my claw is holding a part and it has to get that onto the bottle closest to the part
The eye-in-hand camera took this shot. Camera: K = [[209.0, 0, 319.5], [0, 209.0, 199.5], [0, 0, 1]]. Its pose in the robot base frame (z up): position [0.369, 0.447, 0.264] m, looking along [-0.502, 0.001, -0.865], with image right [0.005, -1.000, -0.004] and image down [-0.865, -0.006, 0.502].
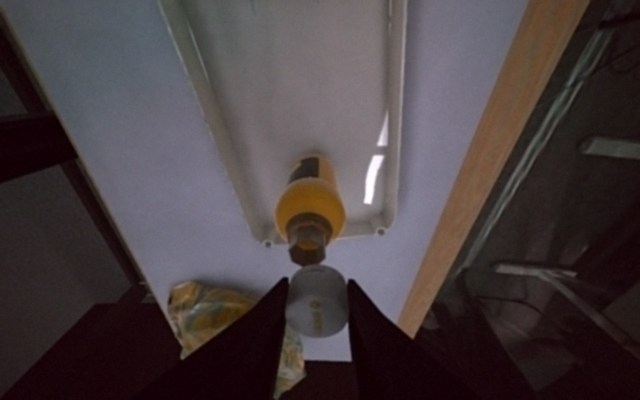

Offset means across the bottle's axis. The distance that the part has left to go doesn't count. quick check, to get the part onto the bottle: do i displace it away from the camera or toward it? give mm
away from the camera, 4 mm
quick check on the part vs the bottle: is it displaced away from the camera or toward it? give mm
toward the camera, 4 mm
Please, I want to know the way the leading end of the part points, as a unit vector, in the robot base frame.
[-0.10, -0.02, -1.00]
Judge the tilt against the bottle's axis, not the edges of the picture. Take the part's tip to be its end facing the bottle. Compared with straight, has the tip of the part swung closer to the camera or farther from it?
farther
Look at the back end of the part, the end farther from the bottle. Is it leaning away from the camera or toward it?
Toward it
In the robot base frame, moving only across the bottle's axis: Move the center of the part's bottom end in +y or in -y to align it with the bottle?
+y
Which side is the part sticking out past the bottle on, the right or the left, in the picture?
right
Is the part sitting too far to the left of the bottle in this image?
No
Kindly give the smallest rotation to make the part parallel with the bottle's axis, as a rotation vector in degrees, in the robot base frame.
[1, -6, 0]
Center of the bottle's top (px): (307, 254)
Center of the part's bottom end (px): (318, 286)
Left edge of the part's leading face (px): (289, 284)
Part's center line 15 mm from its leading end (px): (317, 311)
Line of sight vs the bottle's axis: 44.9°
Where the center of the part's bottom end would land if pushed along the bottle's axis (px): (318, 250)
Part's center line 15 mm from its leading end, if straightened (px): (317, 312)
